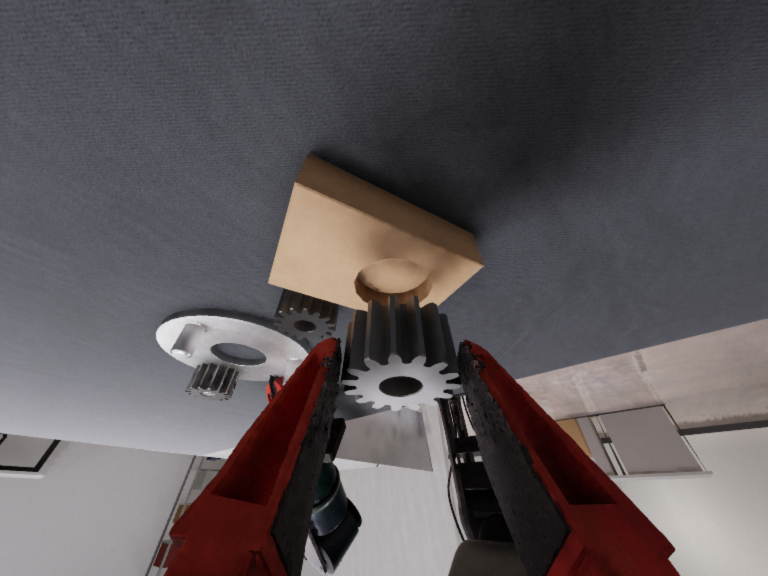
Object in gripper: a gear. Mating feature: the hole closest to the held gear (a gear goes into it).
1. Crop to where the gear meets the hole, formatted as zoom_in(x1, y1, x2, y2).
zoom_in(230, 150, 510, 430)
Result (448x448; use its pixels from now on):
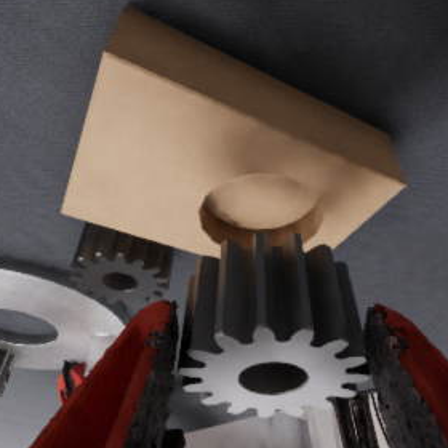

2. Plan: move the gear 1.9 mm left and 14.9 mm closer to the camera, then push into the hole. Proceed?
No. That move goes the wrong way. Tilt the gear's back end 6 deg farther from the camera, pivoting on its leading end. Move the gear 1.9 mm left and 14.9 mm farther from the camera. Then slide it straight in.
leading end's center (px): (269,286)
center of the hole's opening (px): (261,218)
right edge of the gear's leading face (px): (349,284)
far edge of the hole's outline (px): (262,255)
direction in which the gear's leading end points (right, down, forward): [0.01, -0.68, 0.73]
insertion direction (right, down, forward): [0.01, -0.76, 0.65]
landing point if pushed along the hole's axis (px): (265,188)
